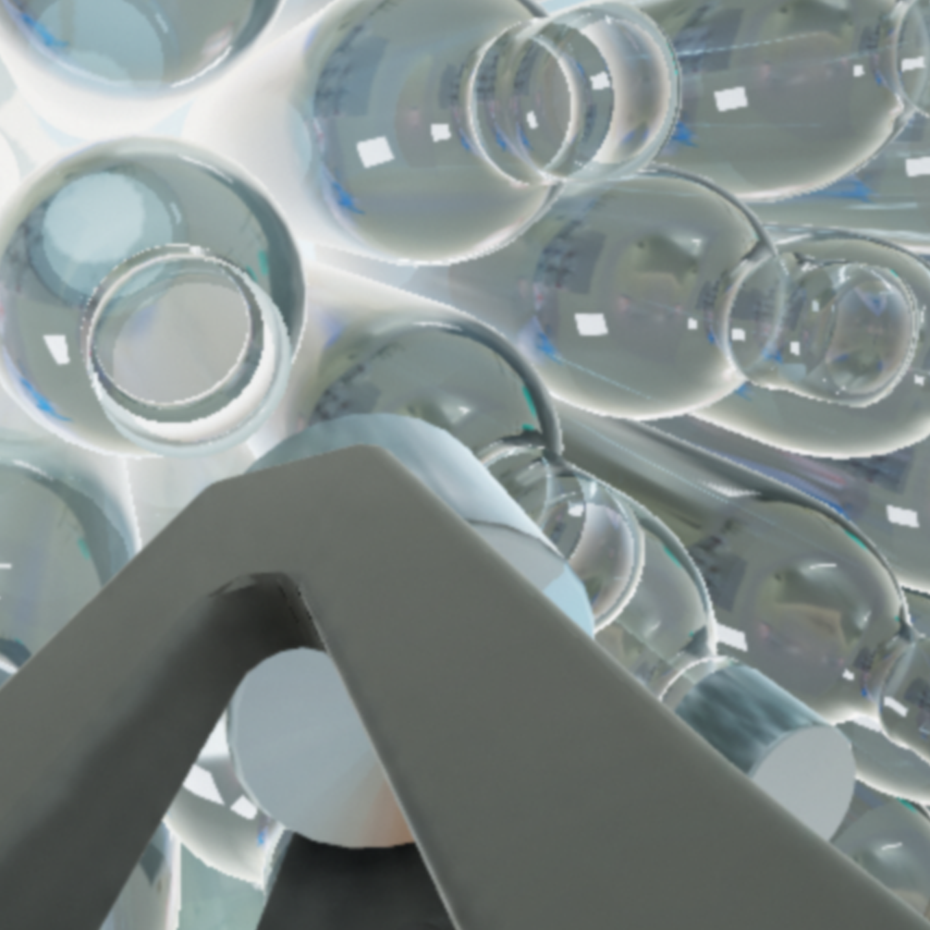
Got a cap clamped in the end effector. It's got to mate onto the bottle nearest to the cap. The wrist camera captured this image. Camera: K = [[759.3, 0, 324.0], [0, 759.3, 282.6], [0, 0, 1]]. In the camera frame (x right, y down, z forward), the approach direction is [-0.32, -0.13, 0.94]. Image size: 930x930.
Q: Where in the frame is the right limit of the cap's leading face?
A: (495,536)

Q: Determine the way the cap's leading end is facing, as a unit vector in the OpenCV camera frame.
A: [-0.25, -0.28, 0.93]

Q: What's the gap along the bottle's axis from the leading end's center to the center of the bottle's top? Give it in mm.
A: 30.3 mm

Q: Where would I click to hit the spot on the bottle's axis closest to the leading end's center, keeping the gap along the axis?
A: (251,444)

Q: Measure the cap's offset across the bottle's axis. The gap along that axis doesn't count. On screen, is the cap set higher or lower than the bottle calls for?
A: lower

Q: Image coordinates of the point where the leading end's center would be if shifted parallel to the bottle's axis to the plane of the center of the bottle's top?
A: (272,444)

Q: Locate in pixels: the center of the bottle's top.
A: (195,363)

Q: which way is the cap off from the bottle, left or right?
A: right

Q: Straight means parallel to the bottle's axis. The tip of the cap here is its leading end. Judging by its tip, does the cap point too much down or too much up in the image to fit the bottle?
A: up
